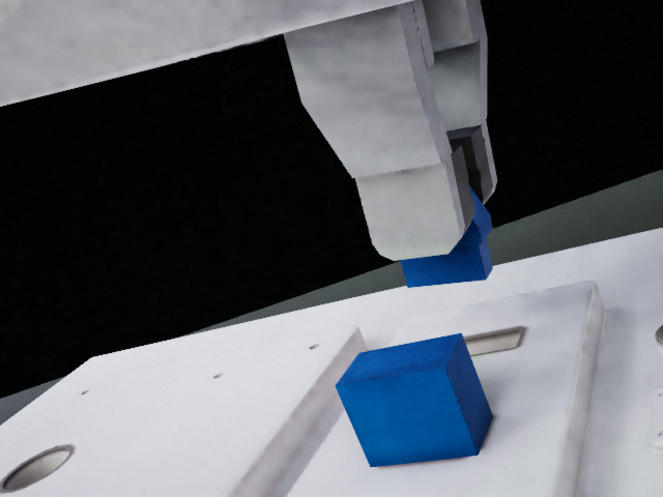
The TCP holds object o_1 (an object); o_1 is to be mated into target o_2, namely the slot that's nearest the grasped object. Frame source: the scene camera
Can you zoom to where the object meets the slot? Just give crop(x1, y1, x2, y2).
crop(360, 200, 560, 400)
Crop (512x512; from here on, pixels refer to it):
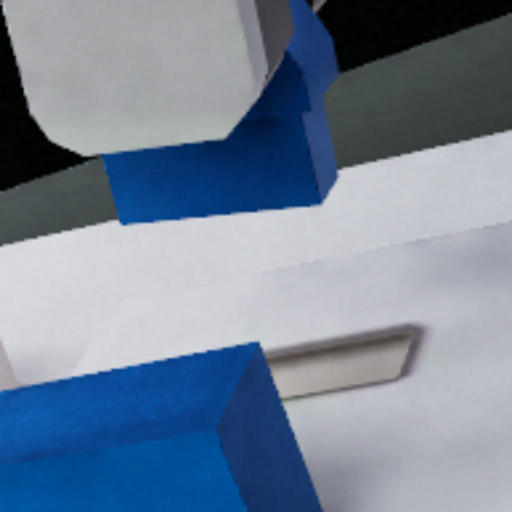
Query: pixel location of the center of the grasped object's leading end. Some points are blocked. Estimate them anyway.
(229, 201)
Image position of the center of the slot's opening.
(293, 372)
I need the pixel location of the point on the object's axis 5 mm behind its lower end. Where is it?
(216, 147)
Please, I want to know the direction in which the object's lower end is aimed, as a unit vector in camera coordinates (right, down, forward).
[0.26, 0.93, 0.26]
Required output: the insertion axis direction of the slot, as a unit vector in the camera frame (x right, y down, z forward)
[0.37, 0.90, 0.22]
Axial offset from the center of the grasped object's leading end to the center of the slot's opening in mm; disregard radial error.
16.7 mm
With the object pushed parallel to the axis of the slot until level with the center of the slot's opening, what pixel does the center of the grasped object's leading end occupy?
(292, 373)
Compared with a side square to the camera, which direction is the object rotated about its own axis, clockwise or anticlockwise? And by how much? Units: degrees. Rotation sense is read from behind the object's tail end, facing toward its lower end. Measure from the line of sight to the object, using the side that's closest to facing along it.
19 degrees clockwise
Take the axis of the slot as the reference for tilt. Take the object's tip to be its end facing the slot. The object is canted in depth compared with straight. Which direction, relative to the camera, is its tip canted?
Away from the camera
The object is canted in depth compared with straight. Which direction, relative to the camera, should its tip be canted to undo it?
Toward the camera
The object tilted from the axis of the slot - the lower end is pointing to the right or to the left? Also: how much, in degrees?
7 degrees left
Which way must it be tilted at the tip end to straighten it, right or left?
right
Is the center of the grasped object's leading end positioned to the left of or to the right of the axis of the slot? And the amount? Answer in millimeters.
0.1 mm left
